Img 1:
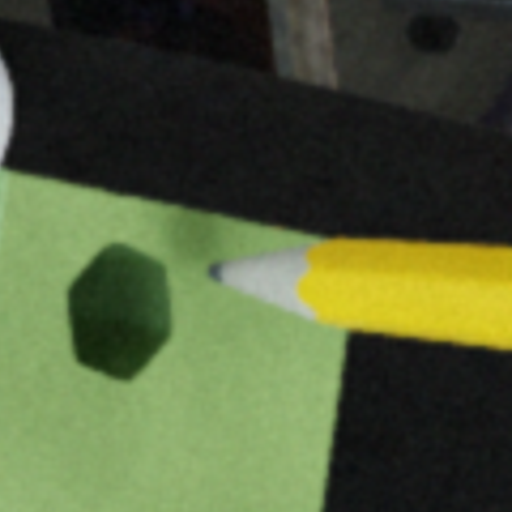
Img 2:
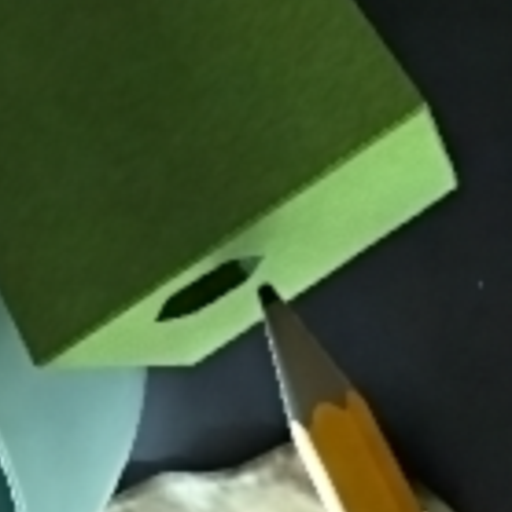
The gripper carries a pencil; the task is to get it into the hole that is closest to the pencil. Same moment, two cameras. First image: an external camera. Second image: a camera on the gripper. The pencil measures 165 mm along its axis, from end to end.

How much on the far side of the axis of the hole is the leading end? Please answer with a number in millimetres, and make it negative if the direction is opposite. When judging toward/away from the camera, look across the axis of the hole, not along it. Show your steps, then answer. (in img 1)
Img 1: leading end at (211, 271), hole at (120, 311)
Img 2: leading end at (262, 285), hole at (210, 288)
Let g be the gap along the axis, d the offset away from img 1's camera, and s the offset downward in img 1
s ≈ -5.3 mm
In img 1 it looks 7.5 mm out along the axis: 0.68 g + 0.73 d + 0.02 s = 7.5
In img 2 it looks 2.5 mm out along the axis: 0.97 g - 0.07 d + 0.24 s = 2.5
Solving: g = 4.3 mm, d = 6.4 mm
So: 6.4
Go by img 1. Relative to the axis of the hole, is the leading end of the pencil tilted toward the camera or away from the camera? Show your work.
Leading end at (211, 271)
20 mm back along its center line: (388, 287)
If it were straight, that would be at (399, 297)
The difference has a component of 11.1 px toward the camera
At about 8.62 px/mm, that's 11.1 / 8.62 = 1.3 mm
Its tail end leans asin(1.3 / 20) = 4° that way, so its leading end points away from the camera
So: away
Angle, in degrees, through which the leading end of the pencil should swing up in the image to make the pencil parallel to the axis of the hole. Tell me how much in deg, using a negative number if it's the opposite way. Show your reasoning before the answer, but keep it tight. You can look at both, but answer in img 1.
Leading end at (211, 271)
20 mm back along its center line: (388, 287)
If it were straight, that would be at (399, 297)
The difference has a component of 8.2 px up in the image
At about 12.01 px/mm, that's 8.2 / 12.01 = 0.7 mm
Its tail end leans asin(0.7 / 20) = 2° that way, so its leading end points down in the image
So: 2
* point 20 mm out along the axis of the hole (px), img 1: (291, 343)
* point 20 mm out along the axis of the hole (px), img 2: (301, 448)
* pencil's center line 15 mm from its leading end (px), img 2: (328, 417)
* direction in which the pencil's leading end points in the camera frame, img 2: [-0.48, -0.81, 0.34]
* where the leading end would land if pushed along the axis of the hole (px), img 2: (242, 251)
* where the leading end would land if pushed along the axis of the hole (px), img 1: (178, 266)
